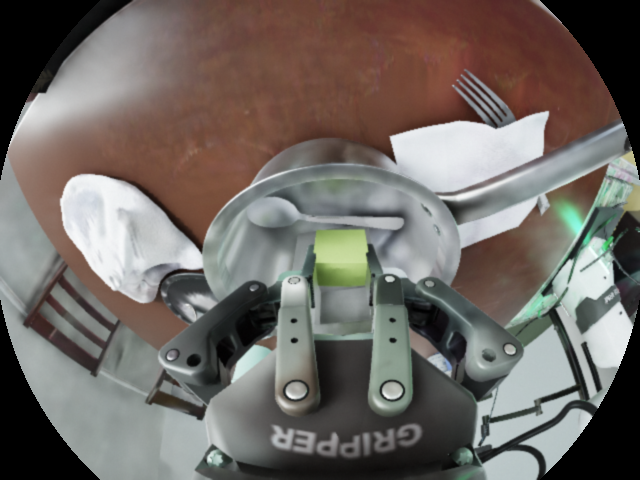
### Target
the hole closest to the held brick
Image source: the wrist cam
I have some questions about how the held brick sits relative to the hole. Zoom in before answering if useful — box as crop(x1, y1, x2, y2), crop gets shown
crop(240, 180, 410, 350)
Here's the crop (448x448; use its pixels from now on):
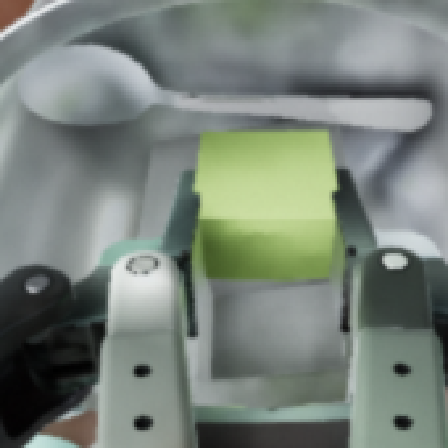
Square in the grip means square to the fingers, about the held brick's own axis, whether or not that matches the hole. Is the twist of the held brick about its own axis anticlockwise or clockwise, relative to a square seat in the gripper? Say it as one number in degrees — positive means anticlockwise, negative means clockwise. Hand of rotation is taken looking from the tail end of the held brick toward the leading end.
0
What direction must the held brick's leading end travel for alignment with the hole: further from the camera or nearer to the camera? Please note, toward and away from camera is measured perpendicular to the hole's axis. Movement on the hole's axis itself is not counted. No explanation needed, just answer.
Nearer
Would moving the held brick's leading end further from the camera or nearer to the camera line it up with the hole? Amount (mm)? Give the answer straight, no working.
18.1 mm nearer
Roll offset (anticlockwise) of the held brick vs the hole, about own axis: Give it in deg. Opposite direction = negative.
-1
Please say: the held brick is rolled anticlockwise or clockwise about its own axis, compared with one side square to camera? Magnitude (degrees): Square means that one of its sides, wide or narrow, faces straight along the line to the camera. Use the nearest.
1° anticlockwise
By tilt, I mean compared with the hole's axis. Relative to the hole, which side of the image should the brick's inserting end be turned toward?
Right
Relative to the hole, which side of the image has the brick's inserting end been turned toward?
Left
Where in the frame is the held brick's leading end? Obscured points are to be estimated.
[265, 243]
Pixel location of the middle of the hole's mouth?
[268, 313]
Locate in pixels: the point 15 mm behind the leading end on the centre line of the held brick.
[265, 199]
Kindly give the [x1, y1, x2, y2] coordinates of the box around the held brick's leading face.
[207, 206, 323, 283]
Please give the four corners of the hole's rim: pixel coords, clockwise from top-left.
[201, 265], [331, 249], [346, 367], [195, 381]
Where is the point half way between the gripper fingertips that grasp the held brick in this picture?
[267, 203]
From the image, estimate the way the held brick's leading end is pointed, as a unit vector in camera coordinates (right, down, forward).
[0.05, 0.80, 0.60]
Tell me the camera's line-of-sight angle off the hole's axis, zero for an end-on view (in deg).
34
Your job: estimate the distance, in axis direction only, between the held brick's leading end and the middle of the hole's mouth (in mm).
4.6
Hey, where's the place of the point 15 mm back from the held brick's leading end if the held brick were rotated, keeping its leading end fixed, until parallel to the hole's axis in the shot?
[255, 202]
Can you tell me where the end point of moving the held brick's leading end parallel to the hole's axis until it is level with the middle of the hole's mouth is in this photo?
[268, 254]
